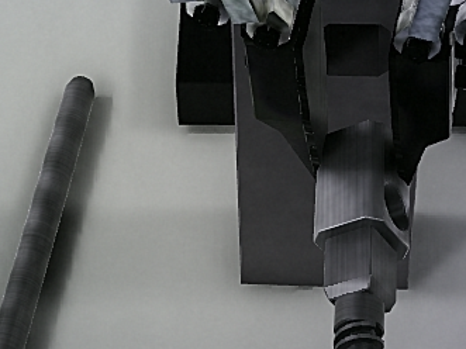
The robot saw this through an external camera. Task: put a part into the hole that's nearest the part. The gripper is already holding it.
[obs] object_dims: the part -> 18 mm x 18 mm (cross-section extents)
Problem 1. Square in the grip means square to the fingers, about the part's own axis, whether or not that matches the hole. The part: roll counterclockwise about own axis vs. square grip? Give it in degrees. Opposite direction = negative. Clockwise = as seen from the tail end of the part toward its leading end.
+27
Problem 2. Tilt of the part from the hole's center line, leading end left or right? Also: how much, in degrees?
1° right
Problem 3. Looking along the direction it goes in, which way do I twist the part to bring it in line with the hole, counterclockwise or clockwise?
Twist it 31° clockwise.
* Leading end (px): x=363, y=148
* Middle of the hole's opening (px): x=354, y=50
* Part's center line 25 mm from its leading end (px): x=361, y=232
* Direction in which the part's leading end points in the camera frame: [0.10, -0.74, 0.66]
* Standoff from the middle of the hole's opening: 32.0 mm
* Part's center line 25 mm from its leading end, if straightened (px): x=362, y=232
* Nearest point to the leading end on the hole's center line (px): x=352, y=148
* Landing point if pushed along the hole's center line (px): x=364, y=50
